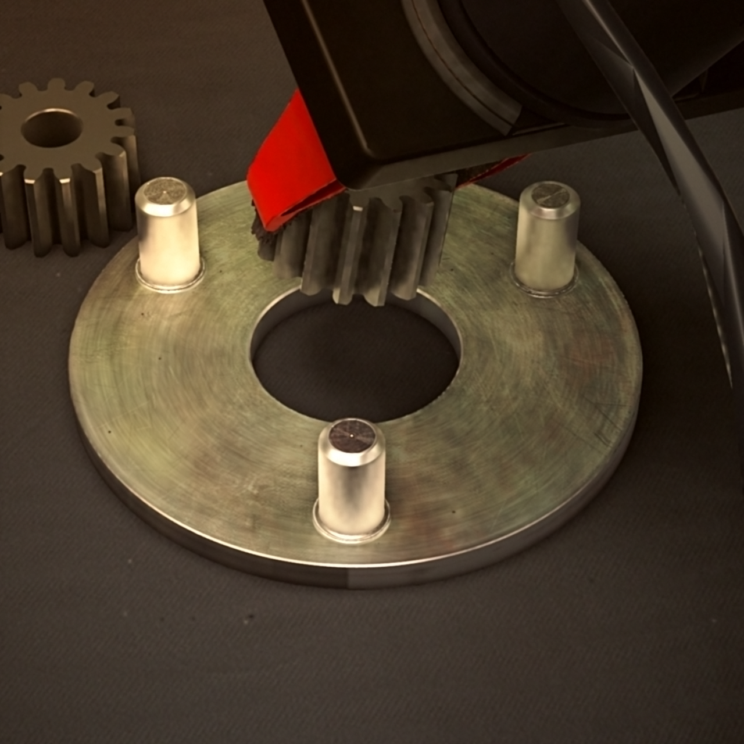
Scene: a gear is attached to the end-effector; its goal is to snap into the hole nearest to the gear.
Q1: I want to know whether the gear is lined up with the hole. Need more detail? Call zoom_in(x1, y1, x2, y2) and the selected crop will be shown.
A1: zoom_in(40, 50, 500, 510)
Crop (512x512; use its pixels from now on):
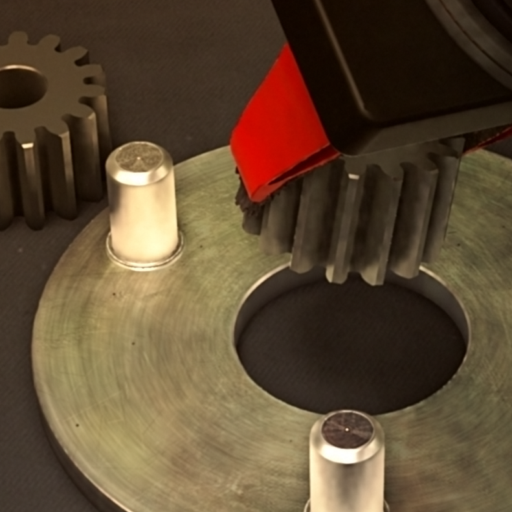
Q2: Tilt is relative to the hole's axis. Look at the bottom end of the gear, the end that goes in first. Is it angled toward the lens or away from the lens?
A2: toward
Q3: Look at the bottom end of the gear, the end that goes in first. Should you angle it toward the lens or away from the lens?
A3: away
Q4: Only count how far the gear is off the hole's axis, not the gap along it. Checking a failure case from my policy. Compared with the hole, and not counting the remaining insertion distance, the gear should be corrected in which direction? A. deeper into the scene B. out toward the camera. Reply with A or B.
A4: A
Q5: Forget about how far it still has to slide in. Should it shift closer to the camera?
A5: No
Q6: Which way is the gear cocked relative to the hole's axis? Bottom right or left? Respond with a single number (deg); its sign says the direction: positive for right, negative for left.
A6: -8
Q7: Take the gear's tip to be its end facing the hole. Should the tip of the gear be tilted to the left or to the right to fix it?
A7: The tip should be tilted to the right.
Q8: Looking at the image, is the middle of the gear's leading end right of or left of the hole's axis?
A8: left
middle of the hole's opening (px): (351, 330)
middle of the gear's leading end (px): (342, 229)
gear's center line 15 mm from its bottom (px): (353, 167)
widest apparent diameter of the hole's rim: 235 px
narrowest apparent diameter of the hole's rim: 163 px
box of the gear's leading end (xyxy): [241, 174, 443, 286]
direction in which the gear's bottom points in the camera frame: [-0.15, 0.81, 0.57]
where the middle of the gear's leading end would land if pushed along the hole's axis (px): (342, 337)
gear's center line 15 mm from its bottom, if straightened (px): (342, 173)
